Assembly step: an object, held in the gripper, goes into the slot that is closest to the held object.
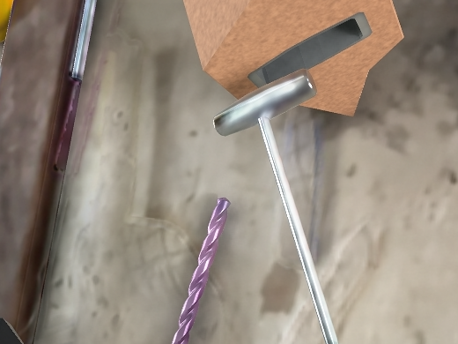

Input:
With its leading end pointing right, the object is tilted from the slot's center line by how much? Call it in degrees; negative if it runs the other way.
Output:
-0.3
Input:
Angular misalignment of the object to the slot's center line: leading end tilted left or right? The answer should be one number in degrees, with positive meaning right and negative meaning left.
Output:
-0.3
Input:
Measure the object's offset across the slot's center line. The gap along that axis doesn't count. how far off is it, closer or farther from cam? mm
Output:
closer, 10.5 mm
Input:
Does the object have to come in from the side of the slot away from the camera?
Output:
No
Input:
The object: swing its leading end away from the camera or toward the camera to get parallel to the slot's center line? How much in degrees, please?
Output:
Away, 1.0°
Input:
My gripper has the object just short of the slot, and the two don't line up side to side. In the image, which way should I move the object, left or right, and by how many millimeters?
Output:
Right, 21.4 mm
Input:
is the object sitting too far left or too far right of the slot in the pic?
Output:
too far left
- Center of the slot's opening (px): (308, 54)
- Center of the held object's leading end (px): (259, 90)
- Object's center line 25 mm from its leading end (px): (279, 153)
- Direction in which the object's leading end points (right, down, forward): [-0.30, -0.93, 0.22]
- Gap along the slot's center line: 14.4 mm
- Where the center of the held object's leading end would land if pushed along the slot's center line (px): (248, 56)
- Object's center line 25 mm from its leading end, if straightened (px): (278, 152)
